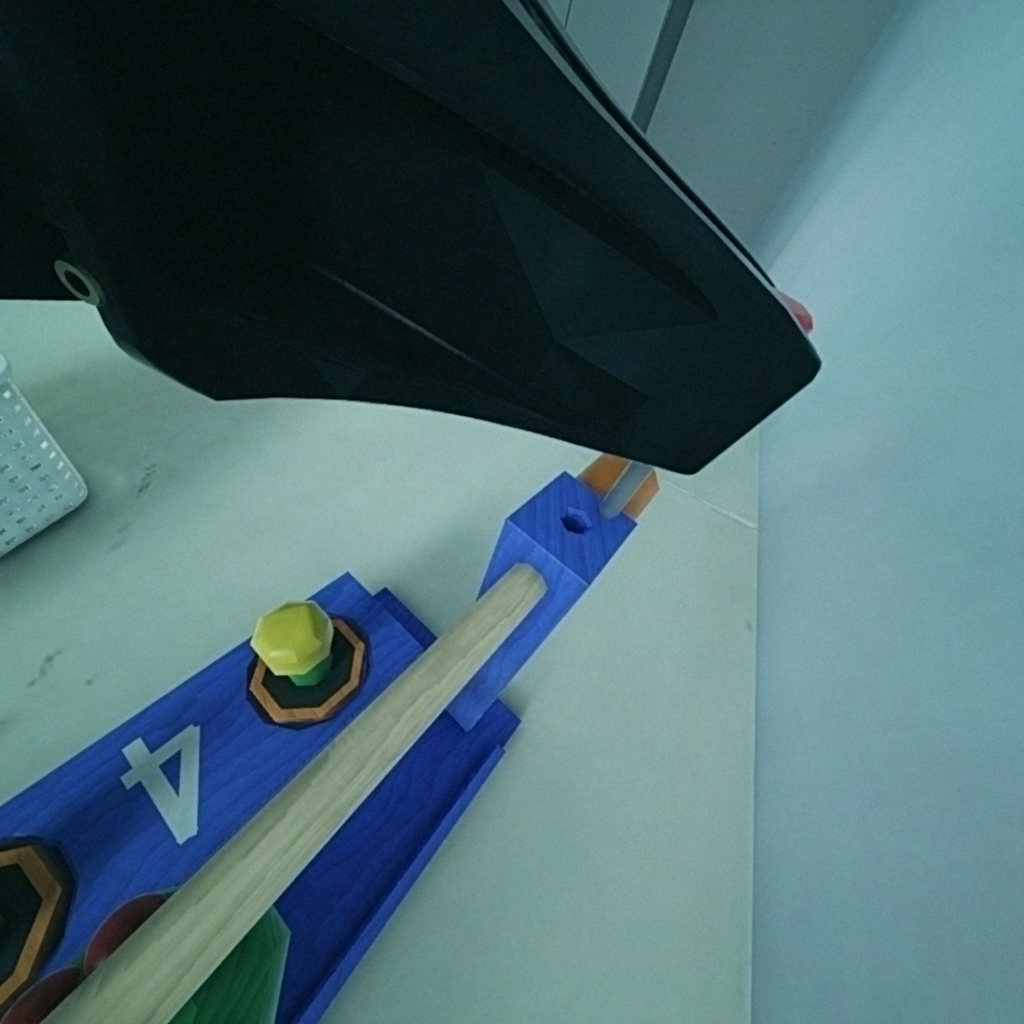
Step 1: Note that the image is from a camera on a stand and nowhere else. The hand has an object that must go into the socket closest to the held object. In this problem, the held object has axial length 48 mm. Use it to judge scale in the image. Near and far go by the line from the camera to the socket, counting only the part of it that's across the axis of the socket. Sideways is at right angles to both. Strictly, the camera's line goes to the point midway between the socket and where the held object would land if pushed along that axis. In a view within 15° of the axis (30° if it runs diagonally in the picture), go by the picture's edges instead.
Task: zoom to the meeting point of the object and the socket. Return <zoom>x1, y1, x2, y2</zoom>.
<zoom>530, 430, 680, 580</zoom>
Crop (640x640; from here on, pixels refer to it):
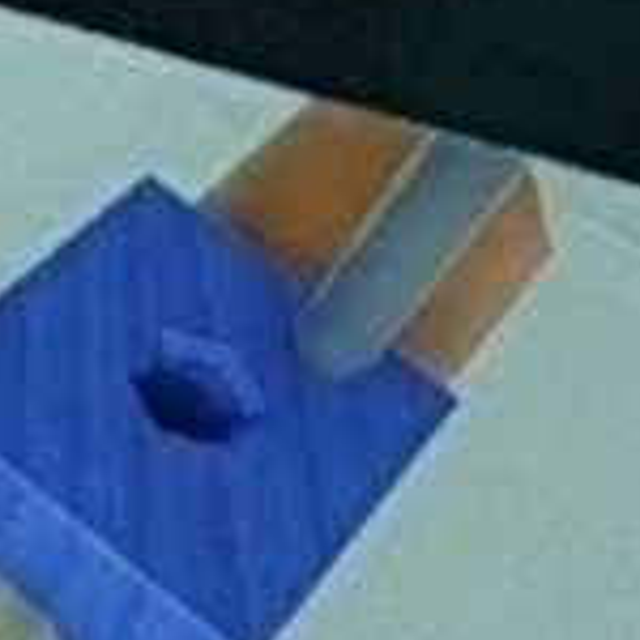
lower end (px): [312, 371]
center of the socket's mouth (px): [194, 389]
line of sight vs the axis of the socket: 44.6°
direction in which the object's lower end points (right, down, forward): [-0.26, 0.61, 0.75]
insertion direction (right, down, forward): [-0.24, 0.62, 0.75]
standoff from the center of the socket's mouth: 1.1 mm
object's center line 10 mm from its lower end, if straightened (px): [399, 245]
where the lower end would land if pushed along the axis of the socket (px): [304, 383]

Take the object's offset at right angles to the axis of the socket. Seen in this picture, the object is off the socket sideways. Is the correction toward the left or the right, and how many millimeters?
Toward the left, 4.6 mm

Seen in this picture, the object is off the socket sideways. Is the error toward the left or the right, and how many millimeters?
Toward the right, 4.6 mm

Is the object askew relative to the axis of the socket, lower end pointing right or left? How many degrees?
1.5° left

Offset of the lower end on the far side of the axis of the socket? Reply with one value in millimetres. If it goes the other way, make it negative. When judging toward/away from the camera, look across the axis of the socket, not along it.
4.7
